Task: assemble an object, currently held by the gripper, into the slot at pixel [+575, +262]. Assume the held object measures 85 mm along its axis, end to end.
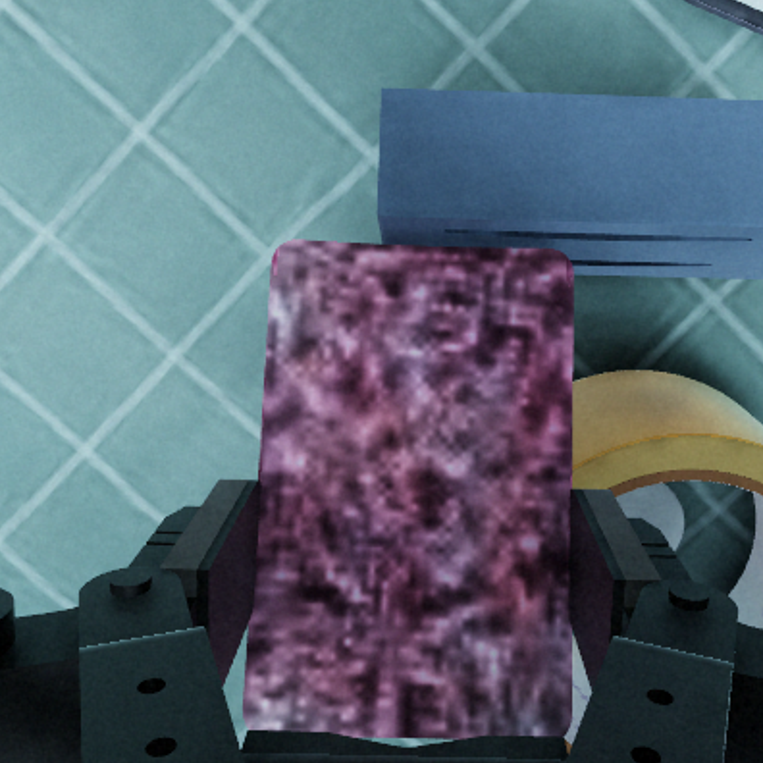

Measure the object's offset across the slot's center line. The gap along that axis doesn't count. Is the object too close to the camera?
Yes.
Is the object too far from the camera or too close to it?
Too close to the camera, by 23 mm.
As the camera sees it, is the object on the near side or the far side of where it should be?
the near side
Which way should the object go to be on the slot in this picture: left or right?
right
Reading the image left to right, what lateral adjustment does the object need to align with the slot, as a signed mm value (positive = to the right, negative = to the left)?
+30 mm
